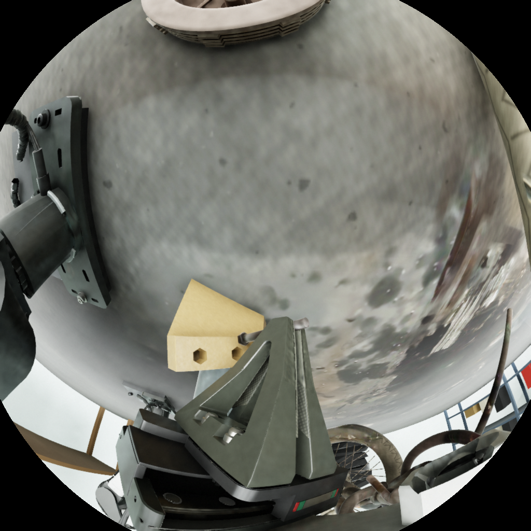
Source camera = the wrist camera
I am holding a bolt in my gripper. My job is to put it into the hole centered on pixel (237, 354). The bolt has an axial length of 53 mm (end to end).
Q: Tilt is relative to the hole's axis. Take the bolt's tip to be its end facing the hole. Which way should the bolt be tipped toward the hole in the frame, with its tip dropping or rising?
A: rising
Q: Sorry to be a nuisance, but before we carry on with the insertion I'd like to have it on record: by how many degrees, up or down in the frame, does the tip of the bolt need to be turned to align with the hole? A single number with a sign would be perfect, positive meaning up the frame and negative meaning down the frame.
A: +7°
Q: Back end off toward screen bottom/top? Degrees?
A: Toward screen top, 7°
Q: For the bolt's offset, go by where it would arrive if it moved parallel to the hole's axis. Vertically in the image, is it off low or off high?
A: High
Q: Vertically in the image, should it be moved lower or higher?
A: Lower
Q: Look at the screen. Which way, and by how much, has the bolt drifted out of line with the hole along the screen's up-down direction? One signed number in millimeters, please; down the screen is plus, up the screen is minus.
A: -10 mm
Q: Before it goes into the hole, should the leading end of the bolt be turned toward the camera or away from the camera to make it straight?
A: away
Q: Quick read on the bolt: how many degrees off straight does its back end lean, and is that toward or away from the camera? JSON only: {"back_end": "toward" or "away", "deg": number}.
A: {"back_end": "away", "deg": 2}
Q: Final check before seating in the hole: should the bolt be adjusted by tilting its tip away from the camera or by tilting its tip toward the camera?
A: It should be adjusted by tilting its tip 2° away from the camera.
